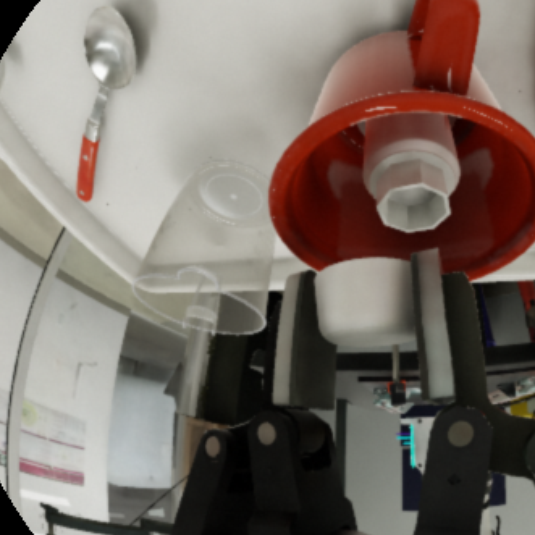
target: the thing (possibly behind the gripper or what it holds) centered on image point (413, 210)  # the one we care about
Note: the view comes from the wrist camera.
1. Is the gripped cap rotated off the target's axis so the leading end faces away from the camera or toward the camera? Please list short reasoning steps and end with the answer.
Leading end at [370, 281]
10 mm back along its center line: [372, 315]
If it were straight, that would be at [370, 313]
The difference has a component of 1.8 px away from the camera
At about 1.35 px/mm, that's 1.8 / 1.35 = 1.3 mm
Its rear end leans asin(1.3 / 10) = 7° that way, so its leading end points toward the camera
Final answer: Toward
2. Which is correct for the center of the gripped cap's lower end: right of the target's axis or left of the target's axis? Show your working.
Leading end at [370, 281], target at [413, 210]
Gap along the axis ≈ 29.3 mm
Pushed straight on, it lands at [373, 204]
Its miss has a component of 40.1 px left
Scale that way ≈ 2.92 px/mm
Offset = 40.1 / 2.92 = 13.7 mm
Final answer: Left
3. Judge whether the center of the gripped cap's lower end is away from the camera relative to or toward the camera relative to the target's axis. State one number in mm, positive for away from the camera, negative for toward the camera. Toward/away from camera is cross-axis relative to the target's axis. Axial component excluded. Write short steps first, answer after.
Leading end at [370, 281], target at [413, 210]
Gap along the axis ≈ 29.3 mm
Pushed straight on, it lands at [373, 204]
Its miss has a component of 6.7 px toward the camera
Scale that way ≈ 1.92 px/mm
Offset = 6.7 / 1.92 = 3.5 mm
Final answer: -3.5
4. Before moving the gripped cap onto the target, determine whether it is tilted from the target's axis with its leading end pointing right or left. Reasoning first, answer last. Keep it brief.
Leading end at [370, 281]
10 mm back along its center line: [372, 315]
If it were straight, that would be at [370, 313]
The difference has a component of 2.4 px right
At about 3.65 px/mm, that's 2.4 / 3.65 = 0.7 mm
Its rear end leans asin(0.7 / 10) = 4° that way, so its leading end points left
Final answer: Left
